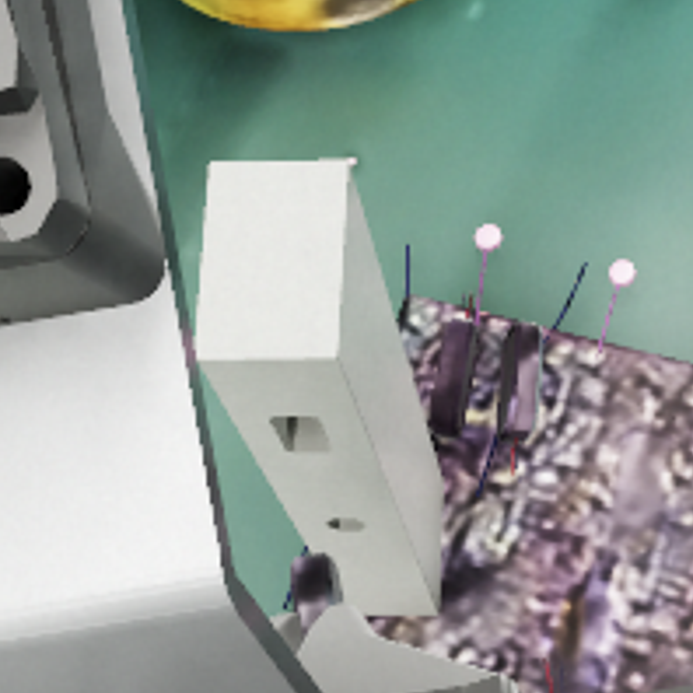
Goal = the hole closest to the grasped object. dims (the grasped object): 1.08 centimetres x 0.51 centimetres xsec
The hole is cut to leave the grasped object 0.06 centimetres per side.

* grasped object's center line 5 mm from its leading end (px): (318, 594)
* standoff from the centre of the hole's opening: 13.2 mm
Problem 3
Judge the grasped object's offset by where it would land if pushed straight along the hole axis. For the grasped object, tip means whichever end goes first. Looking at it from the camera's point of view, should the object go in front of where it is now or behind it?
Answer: front
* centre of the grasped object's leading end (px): (313, 557)
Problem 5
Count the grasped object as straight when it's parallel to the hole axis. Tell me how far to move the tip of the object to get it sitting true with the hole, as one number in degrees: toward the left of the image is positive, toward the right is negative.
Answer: -9.9°
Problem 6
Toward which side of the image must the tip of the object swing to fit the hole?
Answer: Right
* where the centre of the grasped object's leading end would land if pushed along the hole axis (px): (319, 459)
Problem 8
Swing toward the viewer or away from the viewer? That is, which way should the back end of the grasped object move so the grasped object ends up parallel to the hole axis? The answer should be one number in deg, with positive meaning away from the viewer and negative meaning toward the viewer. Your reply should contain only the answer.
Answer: 1.6
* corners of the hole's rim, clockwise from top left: (267, 416), (318, 416), (335, 453), (286, 453)
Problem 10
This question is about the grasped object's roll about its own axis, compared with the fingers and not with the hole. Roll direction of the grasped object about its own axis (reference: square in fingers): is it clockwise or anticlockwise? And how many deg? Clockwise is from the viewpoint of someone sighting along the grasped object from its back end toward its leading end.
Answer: anticlockwise, 0.2°
